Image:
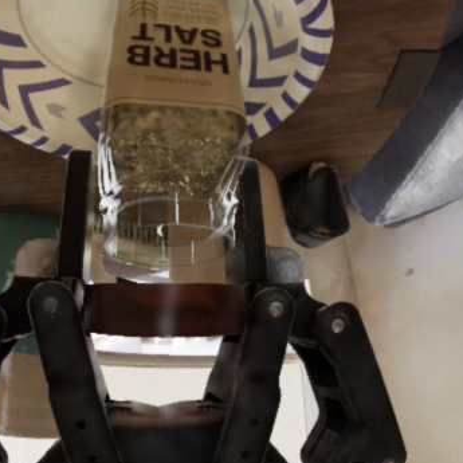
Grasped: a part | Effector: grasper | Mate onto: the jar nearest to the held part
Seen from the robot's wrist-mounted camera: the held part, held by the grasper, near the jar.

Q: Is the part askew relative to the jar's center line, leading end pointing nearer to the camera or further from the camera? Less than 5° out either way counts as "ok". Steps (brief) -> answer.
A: If it were straight, the part would be seen about 76° from end-on
It's seen about 87° from end-on
Its back end leans 87 - 76 = 11° further from the camera, so its leading end points nearer to the camera
So: nearer
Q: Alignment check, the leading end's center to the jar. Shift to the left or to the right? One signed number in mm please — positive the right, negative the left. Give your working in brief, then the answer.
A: Leading end at [163, 288], jar at [169, 248]
Gap along the axis ≈ 11.8 mm
Pushed straight on, it lands at [163, 247]
Its miss has a component of 6.4 px to the left
Scale that way ≈ 3.58 px/mm
Offset = 6.4 / 3.58 = 1.8 mm
So: 1.8
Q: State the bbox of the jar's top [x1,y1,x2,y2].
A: [103, 222, 235, 267]
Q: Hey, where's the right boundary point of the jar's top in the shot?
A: [235, 246]
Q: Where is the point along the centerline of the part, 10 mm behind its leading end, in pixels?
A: [163, 324]
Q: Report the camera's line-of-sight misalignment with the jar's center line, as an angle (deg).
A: 71°
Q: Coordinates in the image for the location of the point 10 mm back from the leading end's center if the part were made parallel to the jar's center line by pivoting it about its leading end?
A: [164, 324]
